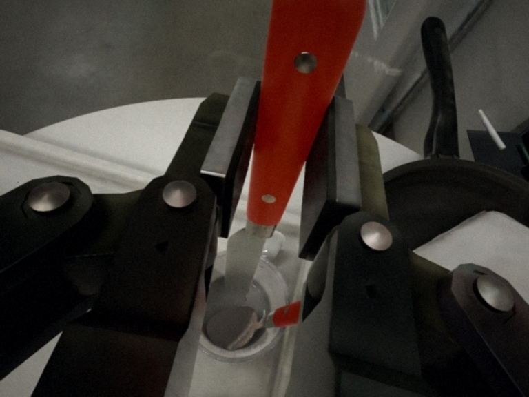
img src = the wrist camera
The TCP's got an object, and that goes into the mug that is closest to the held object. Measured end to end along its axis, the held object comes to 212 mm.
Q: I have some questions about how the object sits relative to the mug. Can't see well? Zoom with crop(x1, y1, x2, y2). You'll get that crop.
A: crop(170, 217, 350, 397)
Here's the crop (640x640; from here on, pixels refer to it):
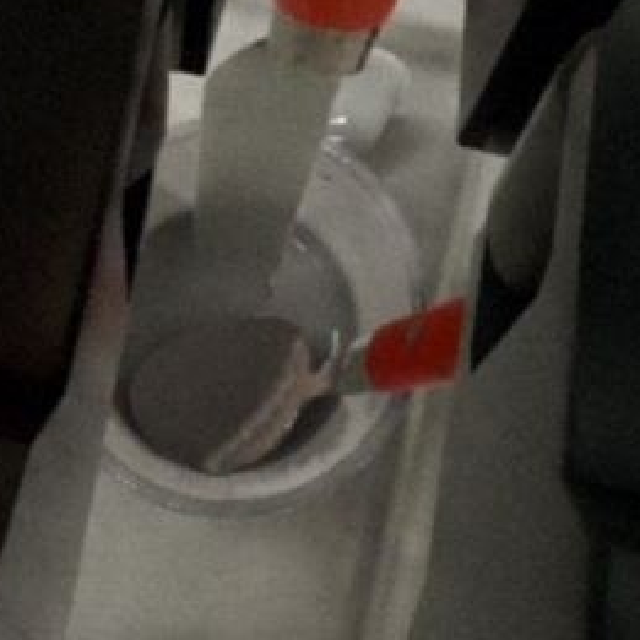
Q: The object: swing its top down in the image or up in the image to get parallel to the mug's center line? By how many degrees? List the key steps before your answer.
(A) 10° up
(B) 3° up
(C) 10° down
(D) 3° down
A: Lower end at (241, 294)
50 mm back along its center line: (262, 211)
If it were straight, that would be at (250, 262)
The difference has a component of 52.2 px up in the image
At about 6.3 px/mm, that's 52.2 / 6.3 = 8.3 mm
Its top leans asin(8.3 / 50) = 10° that way, so its lower end points down in the image
Final answer: C
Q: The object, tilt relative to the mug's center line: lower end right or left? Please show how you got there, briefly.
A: Lower end at (241, 294)
50 mm back along its center line: (262, 211)
If it were straight, that would be at (250, 262)
The difference has a component of 11.0 px right
At about 6.17 px/mm, that's 11.0 / 6.17 = 1.8 mm
Its top leans asin(1.8 / 50) = 2° that way, so its lower end points left
Final answer: left
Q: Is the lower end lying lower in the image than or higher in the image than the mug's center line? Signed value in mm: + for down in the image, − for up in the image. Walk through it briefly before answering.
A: Lower end at (241, 294), mug at (236, 303)
Gap along the axis ≈ 12.8 mm
Pushed straight in, it lands at (239, 301)
Its miss has a component of 2.7 px up in the image
Scale that way ≈ 4.97 px/mm
Offset = 2.7 / 4.97 = 0.5 mm
Final answer: -0.5
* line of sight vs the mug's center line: 5°
